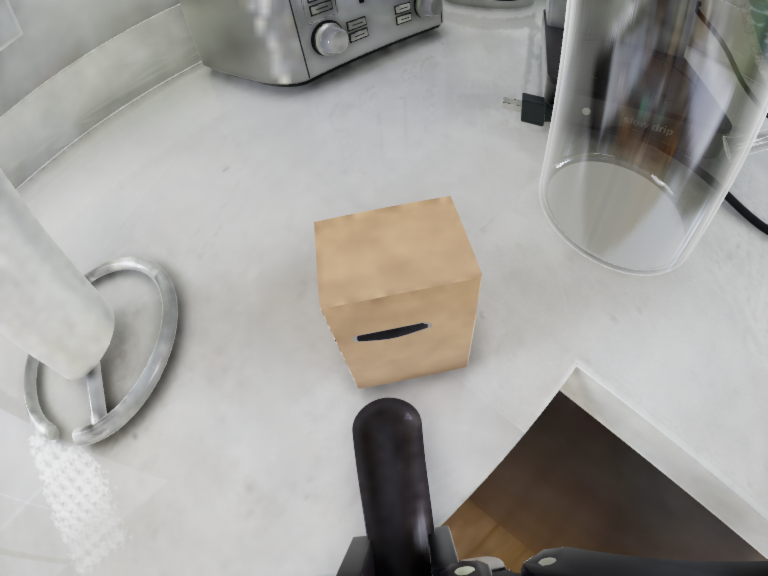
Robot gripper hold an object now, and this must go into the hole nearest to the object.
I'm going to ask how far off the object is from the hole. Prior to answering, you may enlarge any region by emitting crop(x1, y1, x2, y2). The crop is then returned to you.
crop(160, 186, 550, 576)
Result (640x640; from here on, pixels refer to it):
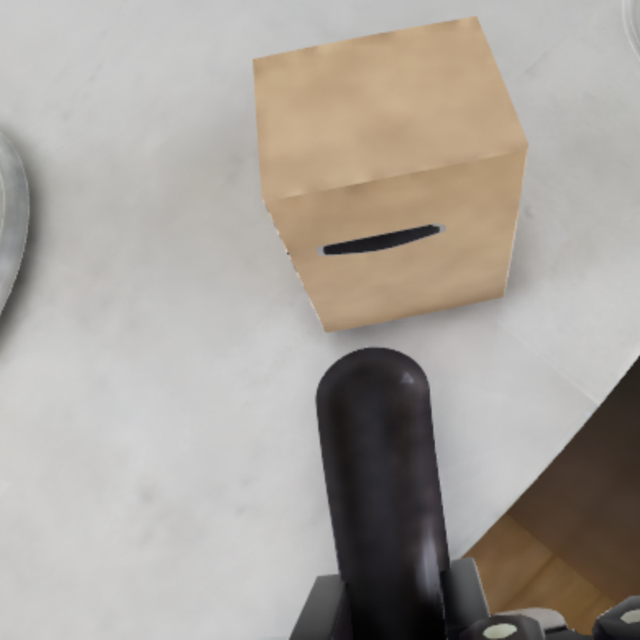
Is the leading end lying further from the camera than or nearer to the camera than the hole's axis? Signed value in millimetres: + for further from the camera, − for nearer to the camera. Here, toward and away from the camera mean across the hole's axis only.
15
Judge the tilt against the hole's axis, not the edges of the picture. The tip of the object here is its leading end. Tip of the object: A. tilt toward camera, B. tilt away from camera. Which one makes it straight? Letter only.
A
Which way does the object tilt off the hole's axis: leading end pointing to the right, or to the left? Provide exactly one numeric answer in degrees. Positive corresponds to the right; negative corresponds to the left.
1
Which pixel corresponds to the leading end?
[366, 350]
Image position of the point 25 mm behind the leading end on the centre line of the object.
[381, 454]
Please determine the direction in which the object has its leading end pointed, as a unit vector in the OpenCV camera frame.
[-0.13, -0.75, 0.65]
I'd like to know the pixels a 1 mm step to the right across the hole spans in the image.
4.5
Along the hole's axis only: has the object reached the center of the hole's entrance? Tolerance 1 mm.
No
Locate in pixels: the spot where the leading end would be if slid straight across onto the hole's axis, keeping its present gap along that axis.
[397, 319]
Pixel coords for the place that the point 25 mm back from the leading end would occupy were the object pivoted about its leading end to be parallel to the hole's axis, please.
[384, 455]
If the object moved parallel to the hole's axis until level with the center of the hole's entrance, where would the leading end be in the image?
[353, 278]
